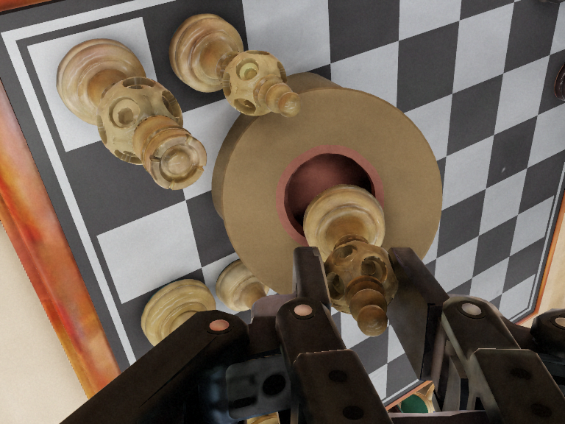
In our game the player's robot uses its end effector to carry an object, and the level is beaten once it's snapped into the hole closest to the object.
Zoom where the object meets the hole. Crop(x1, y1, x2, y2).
crop(210, 50, 460, 300)
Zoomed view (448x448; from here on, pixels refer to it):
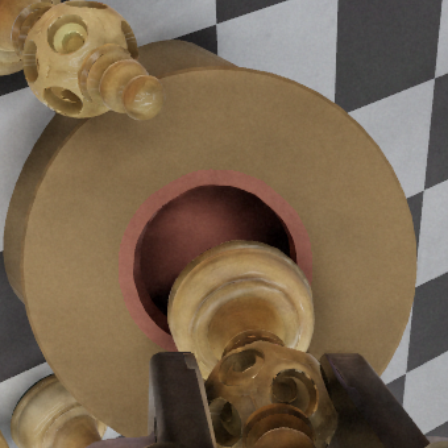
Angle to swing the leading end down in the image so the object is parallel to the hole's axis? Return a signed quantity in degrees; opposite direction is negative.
14
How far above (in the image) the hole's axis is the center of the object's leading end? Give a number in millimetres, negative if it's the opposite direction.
-7.5
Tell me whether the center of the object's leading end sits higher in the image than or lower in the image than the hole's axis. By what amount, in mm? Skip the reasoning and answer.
Lower, 7.5 mm
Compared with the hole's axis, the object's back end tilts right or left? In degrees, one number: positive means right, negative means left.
5
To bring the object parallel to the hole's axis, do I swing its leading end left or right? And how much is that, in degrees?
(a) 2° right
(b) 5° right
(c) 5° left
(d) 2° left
b
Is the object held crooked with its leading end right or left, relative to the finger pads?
Right
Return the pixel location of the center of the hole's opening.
[215, 267]
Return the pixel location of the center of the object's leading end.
[239, 308]
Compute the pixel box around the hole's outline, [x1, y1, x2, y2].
[133, 185, 296, 348]
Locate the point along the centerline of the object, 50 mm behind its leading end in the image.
[277, 429]
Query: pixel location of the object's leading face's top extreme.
[242, 237]
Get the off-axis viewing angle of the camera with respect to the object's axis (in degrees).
22°
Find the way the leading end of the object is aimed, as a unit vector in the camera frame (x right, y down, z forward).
[-0.01, -0.35, 0.94]
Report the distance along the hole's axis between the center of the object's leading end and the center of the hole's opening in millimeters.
Unclear from nearly end-on: about 0 to 19 mm. A side view would settle it.
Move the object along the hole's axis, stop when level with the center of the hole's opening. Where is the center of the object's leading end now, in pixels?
[239, 304]
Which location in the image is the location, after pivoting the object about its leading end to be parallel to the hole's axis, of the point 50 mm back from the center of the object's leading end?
[247, 352]
